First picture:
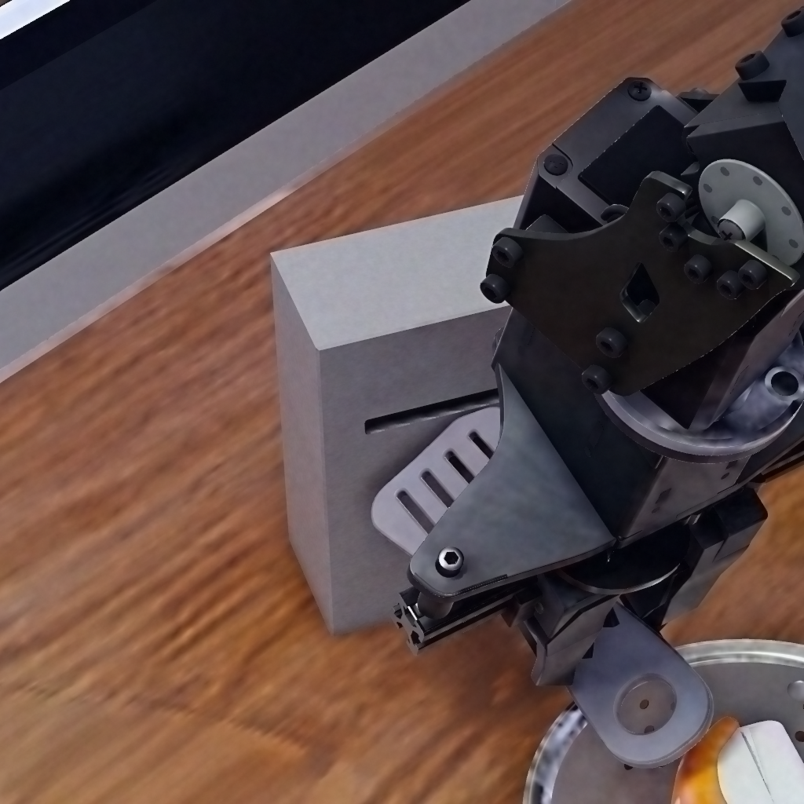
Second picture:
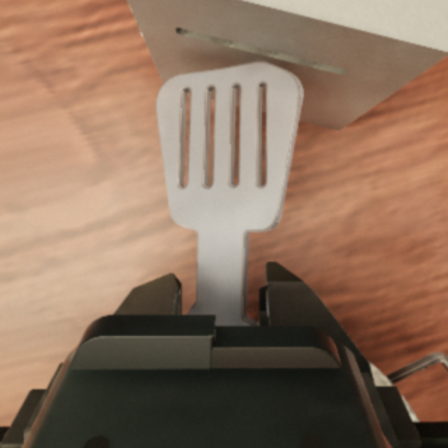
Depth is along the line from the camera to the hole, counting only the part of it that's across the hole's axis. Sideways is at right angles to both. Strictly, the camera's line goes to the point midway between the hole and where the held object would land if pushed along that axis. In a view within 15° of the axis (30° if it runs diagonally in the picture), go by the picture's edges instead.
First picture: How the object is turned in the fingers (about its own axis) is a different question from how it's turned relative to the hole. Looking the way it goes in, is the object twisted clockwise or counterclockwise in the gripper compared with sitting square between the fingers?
It's twisted counterclockwise in the gripper.

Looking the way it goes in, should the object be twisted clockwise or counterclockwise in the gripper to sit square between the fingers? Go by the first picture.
It should be twisted clockwise in the gripper.

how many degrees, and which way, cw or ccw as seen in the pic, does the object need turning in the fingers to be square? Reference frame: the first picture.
25° cw

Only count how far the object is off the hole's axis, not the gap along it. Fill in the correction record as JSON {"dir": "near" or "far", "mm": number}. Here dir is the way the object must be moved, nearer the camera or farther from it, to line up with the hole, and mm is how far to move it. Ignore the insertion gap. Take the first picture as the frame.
{"dir": "near", "mm": 5}

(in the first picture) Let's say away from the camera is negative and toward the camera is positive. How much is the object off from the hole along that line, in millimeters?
-5 mm

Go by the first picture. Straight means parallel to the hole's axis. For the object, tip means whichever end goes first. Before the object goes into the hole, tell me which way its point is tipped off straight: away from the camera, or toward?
Toward

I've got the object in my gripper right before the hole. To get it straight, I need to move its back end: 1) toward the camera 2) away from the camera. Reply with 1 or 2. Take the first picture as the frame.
1

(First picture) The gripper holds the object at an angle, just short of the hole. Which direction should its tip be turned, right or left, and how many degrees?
Right, 11 degrees

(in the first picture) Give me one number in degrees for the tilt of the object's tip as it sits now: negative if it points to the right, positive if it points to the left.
+11°

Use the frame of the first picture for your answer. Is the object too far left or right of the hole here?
left

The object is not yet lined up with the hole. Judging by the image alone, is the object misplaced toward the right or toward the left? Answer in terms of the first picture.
Toward the left

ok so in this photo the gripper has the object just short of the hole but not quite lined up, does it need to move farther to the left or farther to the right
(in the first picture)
farther to the right

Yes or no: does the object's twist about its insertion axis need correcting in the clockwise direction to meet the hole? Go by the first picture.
Yes
